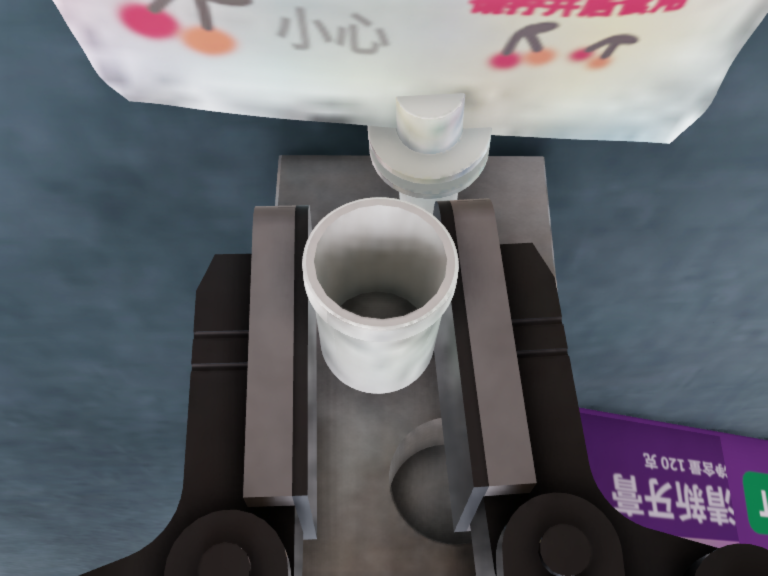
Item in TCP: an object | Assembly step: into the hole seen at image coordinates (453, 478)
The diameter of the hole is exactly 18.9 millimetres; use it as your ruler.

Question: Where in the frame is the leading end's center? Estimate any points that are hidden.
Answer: [377, 346]
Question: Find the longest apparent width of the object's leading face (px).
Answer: 111 px
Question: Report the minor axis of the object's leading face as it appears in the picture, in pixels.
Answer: 99 px
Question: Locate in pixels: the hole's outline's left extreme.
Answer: [389, 471]
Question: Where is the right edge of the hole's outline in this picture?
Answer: [518, 485]
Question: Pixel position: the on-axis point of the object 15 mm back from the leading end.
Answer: [379, 290]
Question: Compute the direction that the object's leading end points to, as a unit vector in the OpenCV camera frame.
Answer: [-0.02, 0.49, 0.87]
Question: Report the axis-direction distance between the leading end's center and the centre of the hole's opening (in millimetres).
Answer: 21.2 mm
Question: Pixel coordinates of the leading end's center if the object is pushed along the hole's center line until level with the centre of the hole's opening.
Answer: [378, 404]
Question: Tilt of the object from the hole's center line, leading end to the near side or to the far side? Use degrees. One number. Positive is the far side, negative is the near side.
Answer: -1
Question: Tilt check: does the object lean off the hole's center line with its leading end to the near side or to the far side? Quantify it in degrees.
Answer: Near side, 1°
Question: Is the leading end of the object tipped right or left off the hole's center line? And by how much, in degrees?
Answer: Left, 1°
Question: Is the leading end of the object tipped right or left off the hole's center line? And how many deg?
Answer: Left, 1°
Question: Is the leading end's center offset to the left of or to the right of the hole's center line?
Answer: Left
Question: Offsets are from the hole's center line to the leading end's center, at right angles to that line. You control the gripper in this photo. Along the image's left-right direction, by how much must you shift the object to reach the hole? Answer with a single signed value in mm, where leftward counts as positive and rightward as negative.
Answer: -12.3 mm
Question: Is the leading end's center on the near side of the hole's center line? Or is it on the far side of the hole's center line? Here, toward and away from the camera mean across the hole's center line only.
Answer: Far side
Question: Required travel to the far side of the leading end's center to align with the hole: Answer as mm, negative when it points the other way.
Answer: -10.3
